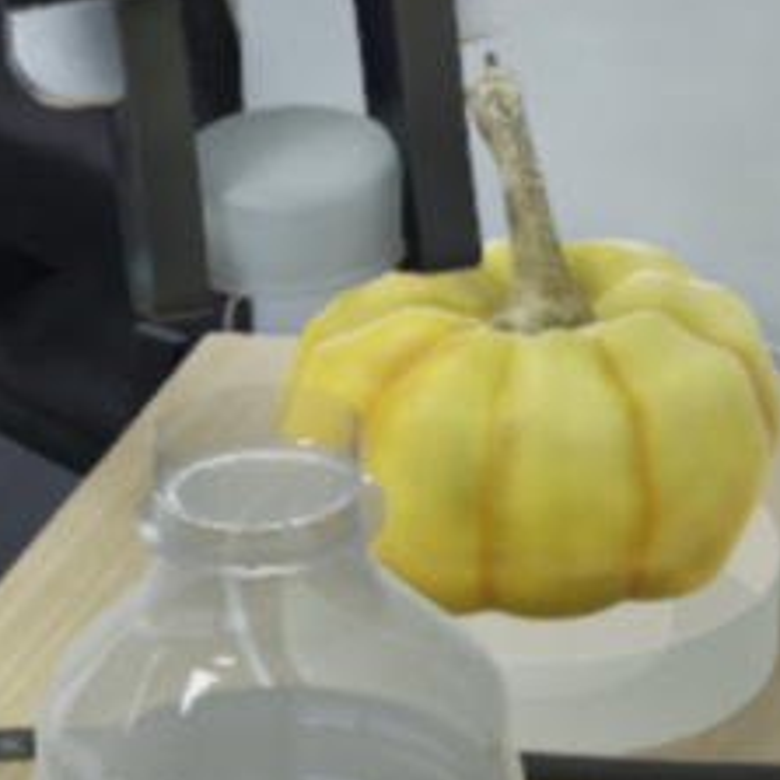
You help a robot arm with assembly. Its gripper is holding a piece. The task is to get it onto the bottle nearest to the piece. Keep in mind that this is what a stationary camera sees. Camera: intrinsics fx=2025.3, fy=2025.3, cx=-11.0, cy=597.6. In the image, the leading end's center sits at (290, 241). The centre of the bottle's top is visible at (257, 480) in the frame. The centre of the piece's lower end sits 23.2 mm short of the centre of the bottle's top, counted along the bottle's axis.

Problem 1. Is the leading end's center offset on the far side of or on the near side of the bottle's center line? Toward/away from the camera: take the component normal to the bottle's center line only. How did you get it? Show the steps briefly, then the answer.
Leading end at (290, 241), bottle at (257, 480)
Gap along the axis ≈ 23.2 mm
Pushed straight on, it lands at (296, 411)
Its miss has a component of 67.4 px to the far side
Scale that way ≈ 3.45 px/mm
Offset = 67.4 / 3.45 = 19.5 mm
So: far side
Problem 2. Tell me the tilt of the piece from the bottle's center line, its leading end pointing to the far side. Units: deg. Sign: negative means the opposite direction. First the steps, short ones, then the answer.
If it were straight, the piece would be seen about 70° from end-on
It's seen about 61° from end-on
Its top leans 70 - 61 = 9° to the near side, so its leading end points to the far side
So: 9
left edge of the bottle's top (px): (152, 486)
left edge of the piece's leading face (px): (171, 247)
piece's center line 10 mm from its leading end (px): (288, 167)
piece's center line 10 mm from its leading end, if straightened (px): (287, 162)
